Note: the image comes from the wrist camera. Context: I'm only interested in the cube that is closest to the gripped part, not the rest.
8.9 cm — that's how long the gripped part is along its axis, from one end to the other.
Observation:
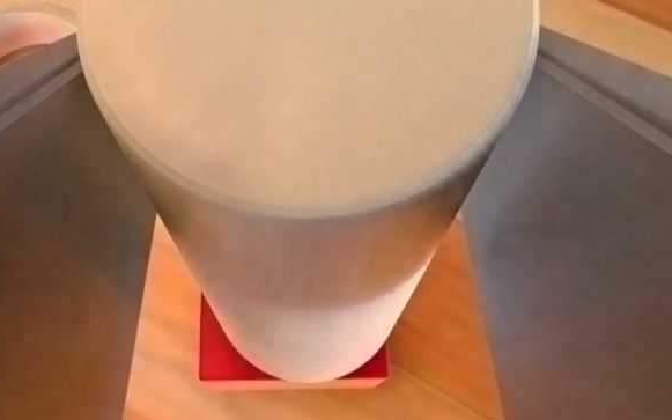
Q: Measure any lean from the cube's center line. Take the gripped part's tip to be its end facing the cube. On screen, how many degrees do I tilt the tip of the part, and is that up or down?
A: 2°, up
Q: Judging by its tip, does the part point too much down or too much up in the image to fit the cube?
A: down
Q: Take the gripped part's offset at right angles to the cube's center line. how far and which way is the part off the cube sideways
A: 2.3 mm right
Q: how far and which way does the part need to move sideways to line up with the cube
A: 2.3 mm left
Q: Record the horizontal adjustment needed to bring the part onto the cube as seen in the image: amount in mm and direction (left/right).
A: 2.3 mm left
